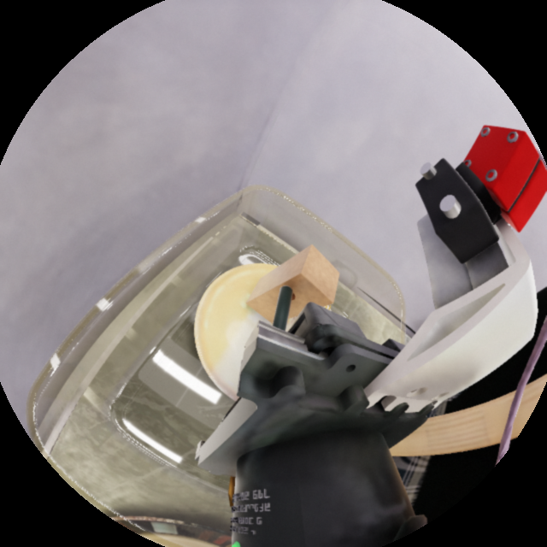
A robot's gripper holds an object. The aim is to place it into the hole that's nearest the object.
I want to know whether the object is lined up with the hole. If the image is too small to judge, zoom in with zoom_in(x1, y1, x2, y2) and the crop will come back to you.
zoom_in(230, 250, 330, 350)
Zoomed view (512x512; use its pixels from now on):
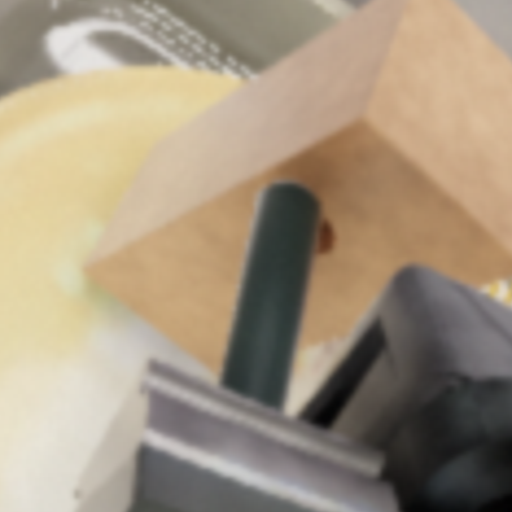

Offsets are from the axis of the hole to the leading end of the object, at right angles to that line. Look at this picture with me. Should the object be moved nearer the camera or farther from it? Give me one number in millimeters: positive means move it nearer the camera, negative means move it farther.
-13.3 mm

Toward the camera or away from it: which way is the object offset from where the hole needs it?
Toward

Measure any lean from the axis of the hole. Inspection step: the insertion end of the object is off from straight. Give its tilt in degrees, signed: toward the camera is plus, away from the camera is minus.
-4°

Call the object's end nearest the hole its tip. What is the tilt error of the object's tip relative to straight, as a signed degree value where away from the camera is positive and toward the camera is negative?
+4°

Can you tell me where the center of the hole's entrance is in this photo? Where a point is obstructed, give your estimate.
[292, 226]

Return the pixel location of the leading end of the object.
[292, 192]

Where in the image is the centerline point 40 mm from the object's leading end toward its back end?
[258, 367]

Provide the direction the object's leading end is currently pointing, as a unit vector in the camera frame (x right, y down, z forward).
[0.19, -0.69, 0.70]

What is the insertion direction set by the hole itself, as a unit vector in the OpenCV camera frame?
[0.36, -0.67, 0.65]

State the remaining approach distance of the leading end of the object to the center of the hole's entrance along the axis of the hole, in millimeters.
2.3 mm

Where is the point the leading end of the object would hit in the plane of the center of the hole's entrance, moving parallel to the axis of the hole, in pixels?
[296, 184]
